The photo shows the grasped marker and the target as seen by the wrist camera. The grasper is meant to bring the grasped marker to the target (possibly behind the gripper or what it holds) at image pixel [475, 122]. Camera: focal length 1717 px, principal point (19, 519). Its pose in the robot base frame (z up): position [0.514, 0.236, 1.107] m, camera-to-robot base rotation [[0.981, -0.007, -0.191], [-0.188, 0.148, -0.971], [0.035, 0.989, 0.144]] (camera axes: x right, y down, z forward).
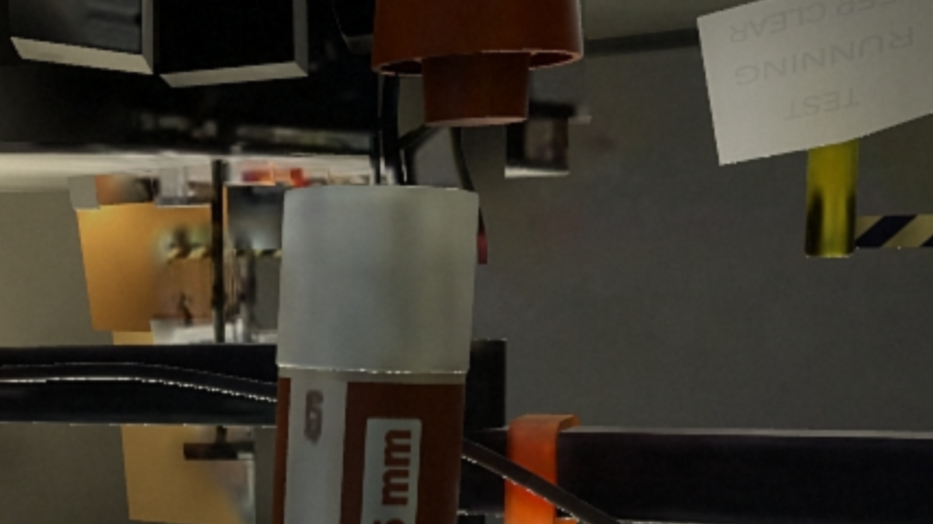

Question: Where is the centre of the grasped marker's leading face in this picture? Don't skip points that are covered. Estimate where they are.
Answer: (380, 191)
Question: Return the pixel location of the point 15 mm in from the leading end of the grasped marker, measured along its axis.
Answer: (372, 353)
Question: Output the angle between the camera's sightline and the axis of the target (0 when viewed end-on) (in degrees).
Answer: 86
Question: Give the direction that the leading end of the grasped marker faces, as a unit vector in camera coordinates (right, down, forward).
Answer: [0.03, -0.99, -0.12]
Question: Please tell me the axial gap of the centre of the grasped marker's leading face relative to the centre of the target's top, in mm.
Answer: 5.9
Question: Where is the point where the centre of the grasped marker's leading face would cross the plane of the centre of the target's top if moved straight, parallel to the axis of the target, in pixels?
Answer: (380, 127)
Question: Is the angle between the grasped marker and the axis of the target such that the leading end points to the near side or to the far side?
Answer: Far side
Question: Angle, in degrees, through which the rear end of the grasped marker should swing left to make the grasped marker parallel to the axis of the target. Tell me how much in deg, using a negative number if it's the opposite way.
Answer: -3
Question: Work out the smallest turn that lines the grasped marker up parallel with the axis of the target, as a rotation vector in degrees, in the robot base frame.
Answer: [2, 3, 0]
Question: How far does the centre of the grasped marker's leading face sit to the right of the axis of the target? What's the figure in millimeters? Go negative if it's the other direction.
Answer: -8.5
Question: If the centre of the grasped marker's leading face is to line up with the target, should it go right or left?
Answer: Right
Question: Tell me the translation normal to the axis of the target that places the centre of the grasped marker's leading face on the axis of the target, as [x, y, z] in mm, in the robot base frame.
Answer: [8.5, 0.6, 0.0]
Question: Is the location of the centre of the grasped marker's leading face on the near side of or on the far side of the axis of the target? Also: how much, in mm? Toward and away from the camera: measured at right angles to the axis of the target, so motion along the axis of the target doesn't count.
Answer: Can't tell exactly from this view: somewhere between 9.0 mm to the near side and 2.0 mm to the far side. A closer look or another angle would help.
